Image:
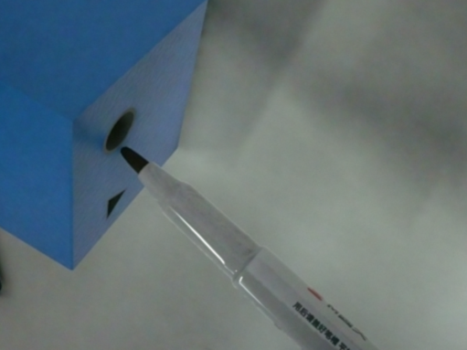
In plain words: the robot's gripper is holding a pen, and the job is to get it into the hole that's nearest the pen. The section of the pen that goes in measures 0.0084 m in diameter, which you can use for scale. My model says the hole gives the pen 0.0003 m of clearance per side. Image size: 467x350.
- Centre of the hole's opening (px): (120, 131)
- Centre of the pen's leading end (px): (122, 148)
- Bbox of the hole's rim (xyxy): [105, 111, 133, 150]
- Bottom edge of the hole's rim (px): (107, 150)
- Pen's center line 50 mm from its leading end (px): (300, 312)
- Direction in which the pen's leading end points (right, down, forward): [-0.75, -0.64, 0.14]
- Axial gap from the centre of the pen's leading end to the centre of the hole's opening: 0 mm
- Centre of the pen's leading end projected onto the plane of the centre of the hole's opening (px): (121, 147)
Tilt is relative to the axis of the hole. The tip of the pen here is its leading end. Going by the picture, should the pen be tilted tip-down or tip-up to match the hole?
tip-down
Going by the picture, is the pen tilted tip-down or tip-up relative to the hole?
tip-up
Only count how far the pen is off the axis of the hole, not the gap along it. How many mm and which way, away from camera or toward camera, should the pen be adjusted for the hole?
6 mm toward the camera.
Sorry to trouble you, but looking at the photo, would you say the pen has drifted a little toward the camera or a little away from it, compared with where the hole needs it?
away
